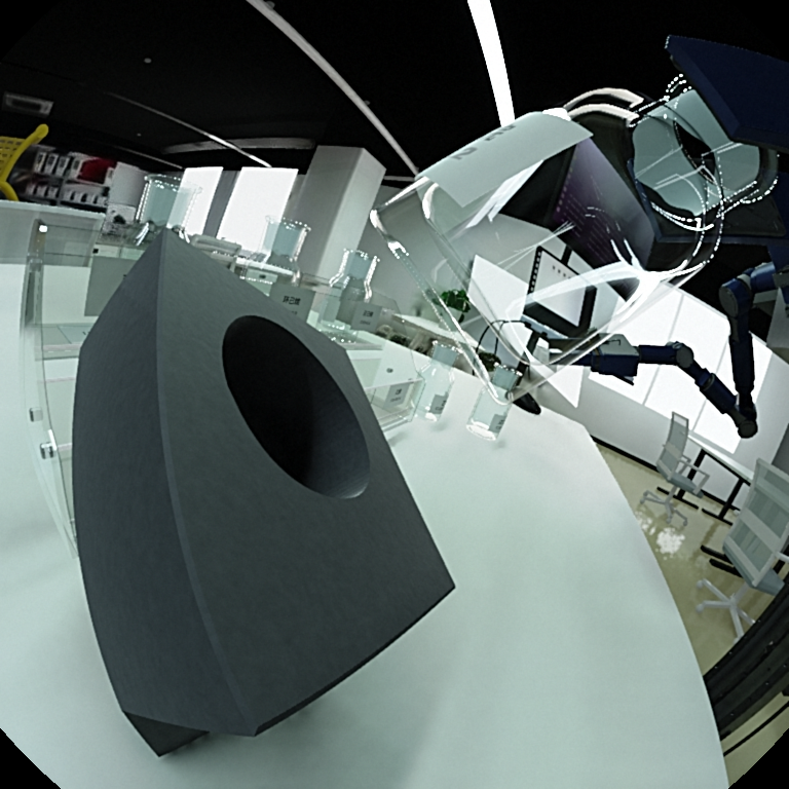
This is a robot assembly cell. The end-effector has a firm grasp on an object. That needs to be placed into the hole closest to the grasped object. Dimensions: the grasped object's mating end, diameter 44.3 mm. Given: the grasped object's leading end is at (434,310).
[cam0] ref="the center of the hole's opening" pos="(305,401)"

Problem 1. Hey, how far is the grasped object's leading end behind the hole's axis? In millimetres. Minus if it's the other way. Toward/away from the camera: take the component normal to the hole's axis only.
-5

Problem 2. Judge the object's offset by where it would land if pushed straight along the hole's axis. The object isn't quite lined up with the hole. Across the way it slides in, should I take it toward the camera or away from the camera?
away
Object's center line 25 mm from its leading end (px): (542,240)
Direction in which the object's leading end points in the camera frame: [-0.82, 0.53, 0.23]
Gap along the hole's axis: 34 mm
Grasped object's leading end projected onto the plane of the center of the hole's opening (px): (296,406)
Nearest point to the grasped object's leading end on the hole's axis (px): (436,311)
